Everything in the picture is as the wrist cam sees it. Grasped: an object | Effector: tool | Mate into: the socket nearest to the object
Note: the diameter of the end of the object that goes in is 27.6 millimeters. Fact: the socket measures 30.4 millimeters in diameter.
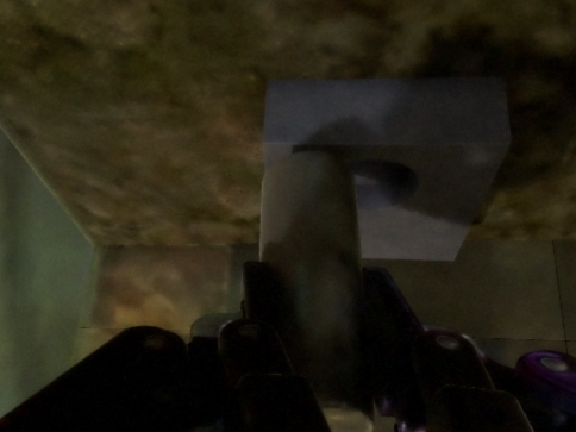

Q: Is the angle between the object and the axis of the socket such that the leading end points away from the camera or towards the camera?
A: Away
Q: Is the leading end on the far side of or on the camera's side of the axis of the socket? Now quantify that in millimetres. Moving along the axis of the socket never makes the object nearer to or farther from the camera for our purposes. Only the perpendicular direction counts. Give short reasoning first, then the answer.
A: Leading end at x=308, y=183, socket at x=370, y=186
Gap along the axis ≈ 11.9 mm
Pushed straight in, it lands at x=309, y=150
Its miss has a component of 36.8 px towards the camera
Scale that way ≈ 1.79 px/mm
Offset = 36.8 / 1.79 = 20.6 mm
Answer: 20.6 mm to the camera's side
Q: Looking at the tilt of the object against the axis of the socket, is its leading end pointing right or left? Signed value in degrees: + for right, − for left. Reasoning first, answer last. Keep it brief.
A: Leading end at x=308, y=183
50 mm back along its center line: x=311, y=326
If it were straight, that would be at x=301, y=341
The difference has a component of 10.7 px right
At about 3.87 px/mm, that's 10.7 / 3.87 = 2.8 mm
Its back end leans asin(2.8 / 50) = 3° that way, so its leading end points left
Answer: -3
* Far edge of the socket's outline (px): x=368, y=209
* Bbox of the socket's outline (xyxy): [323, 159, 419, 209]
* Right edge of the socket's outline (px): x=418, y=185
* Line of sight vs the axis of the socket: 57°
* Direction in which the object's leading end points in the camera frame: [0.08, -0.82, 0.57]
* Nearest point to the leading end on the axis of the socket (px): x=370, y=217
